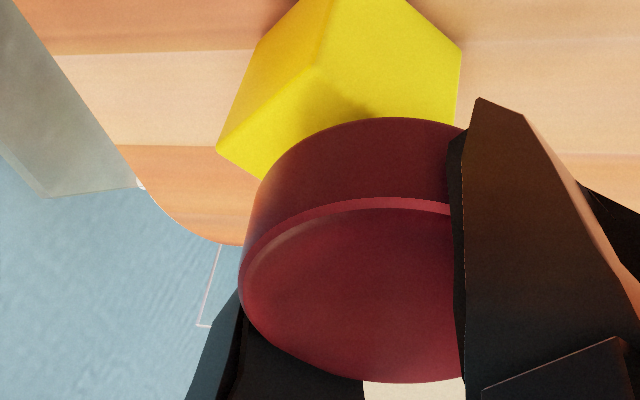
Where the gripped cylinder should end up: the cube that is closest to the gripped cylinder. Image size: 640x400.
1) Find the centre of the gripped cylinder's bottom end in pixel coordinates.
(391, 221)
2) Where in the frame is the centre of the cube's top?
(325, 161)
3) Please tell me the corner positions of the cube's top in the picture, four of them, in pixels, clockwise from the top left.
(210, 151), (311, 66), (451, 171), (335, 229)
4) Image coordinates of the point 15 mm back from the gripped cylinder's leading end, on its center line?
(390, 302)
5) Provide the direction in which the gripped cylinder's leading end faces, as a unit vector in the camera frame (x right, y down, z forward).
[0.10, -0.71, 0.69]
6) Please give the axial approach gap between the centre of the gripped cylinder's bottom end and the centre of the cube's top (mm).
10.4 mm
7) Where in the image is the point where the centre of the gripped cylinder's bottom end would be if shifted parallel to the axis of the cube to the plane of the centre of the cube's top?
(400, 168)
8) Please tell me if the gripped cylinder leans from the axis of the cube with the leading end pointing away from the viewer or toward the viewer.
away
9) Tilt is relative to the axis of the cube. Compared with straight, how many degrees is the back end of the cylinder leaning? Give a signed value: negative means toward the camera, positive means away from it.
-10°
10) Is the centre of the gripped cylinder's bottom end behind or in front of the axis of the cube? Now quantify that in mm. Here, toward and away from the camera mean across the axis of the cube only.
in front, 2.2 mm
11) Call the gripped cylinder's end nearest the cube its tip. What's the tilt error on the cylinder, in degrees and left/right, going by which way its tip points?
6° left
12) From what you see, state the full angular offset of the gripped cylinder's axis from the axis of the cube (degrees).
11 deg
